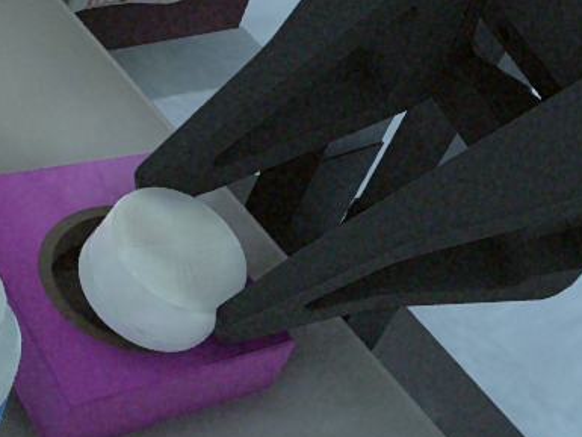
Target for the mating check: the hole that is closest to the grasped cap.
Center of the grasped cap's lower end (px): (149, 285)
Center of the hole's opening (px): (135, 275)
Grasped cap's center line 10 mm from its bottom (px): (176, 253)
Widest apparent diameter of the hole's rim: 169 px
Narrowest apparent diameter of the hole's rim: 120 px
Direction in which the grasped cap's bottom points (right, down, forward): [-0.55, 0.62, 0.56]
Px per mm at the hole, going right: 5.5
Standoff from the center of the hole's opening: 2.9 mm
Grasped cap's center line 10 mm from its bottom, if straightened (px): (165, 247)
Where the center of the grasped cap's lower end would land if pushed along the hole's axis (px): (145, 296)

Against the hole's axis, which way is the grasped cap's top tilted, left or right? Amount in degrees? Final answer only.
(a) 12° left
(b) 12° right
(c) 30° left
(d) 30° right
b

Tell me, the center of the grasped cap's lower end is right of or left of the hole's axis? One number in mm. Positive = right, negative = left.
3.1

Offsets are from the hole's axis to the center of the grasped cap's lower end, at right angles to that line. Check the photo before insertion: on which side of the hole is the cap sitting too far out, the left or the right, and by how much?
The right, 3.1 mm

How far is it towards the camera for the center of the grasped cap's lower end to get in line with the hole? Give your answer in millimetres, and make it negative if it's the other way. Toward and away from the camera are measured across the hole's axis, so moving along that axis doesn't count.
-4.0

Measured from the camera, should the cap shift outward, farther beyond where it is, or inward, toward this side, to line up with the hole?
Outward
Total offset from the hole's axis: 5.1 mm
